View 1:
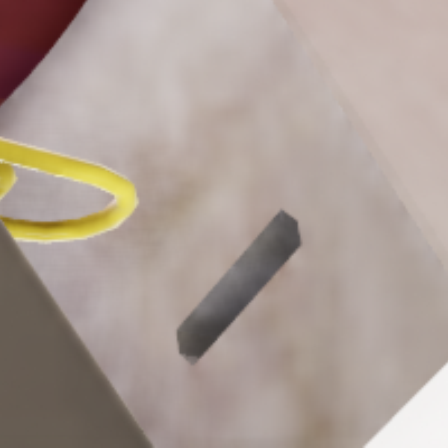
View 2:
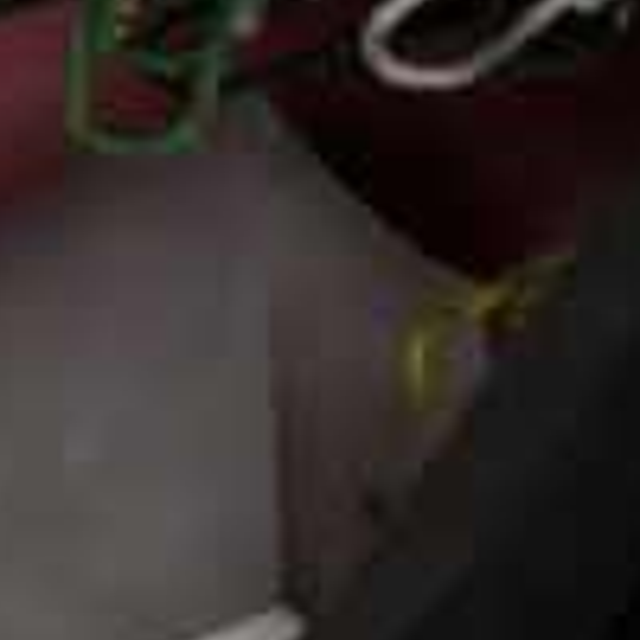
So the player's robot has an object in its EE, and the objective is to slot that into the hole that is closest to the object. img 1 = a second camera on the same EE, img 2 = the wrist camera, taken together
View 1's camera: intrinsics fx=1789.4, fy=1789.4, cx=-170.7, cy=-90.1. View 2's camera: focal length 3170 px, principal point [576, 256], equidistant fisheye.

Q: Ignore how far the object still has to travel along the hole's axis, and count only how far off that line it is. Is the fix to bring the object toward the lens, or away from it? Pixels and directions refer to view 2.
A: Toward the lens, 2 mm.
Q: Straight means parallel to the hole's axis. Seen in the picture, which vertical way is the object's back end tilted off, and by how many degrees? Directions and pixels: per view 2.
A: Up, 2°
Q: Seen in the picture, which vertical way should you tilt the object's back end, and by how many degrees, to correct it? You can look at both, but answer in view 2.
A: Down, 2°
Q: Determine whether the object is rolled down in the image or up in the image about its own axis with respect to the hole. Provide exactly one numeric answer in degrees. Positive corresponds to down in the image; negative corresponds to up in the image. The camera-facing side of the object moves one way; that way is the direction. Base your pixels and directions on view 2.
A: -23
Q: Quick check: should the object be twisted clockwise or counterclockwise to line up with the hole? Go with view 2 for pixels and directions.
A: counterclockwise
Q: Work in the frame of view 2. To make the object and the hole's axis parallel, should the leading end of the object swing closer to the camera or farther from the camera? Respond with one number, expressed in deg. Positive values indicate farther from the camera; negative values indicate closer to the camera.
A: 1
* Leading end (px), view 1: [120, 219]
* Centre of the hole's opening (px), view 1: [236, 288]
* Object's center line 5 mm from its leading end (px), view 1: [38, 198]
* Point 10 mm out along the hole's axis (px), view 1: [65, 251]
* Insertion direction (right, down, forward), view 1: [0.85, 0.26, 0.46]
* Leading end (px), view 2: [413, 401]
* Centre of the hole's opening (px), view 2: [413, 537]
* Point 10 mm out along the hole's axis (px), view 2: [577, 468]
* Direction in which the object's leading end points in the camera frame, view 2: [-0.84, 0.41, 0.35]
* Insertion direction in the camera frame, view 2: [-0.85, 0.38, 0.36]
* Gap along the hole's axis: 2 mm
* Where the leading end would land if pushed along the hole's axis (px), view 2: [377, 417]
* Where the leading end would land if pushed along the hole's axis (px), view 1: [155, 227]
